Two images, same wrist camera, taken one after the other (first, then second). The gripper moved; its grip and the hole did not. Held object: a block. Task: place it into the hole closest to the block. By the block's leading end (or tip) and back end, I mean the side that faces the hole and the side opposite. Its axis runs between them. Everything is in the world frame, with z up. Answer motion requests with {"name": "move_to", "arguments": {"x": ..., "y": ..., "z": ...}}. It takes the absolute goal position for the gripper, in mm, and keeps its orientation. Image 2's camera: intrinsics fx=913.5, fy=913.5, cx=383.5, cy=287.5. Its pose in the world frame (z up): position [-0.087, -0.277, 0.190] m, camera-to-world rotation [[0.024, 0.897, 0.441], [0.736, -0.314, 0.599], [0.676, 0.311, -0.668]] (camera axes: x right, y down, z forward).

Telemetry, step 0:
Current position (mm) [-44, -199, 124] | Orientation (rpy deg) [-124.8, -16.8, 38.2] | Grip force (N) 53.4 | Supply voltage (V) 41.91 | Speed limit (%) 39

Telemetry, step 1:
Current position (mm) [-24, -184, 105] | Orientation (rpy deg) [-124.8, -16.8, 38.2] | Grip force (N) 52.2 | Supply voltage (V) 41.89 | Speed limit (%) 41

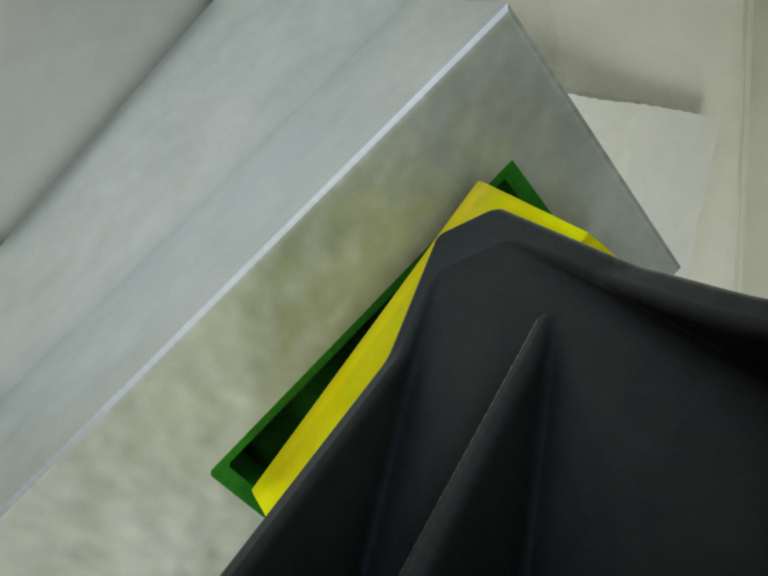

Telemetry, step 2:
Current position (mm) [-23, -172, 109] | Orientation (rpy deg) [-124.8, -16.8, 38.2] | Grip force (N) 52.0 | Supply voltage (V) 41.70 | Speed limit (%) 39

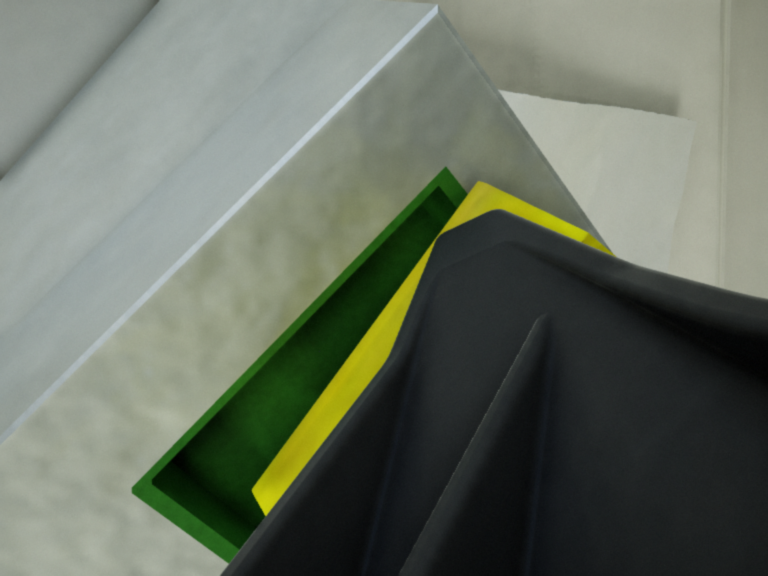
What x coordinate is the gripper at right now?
-23 mm
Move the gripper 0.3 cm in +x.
{"name": "move_to", "arguments": {"x": -20, "y": -172, "z": 109}}
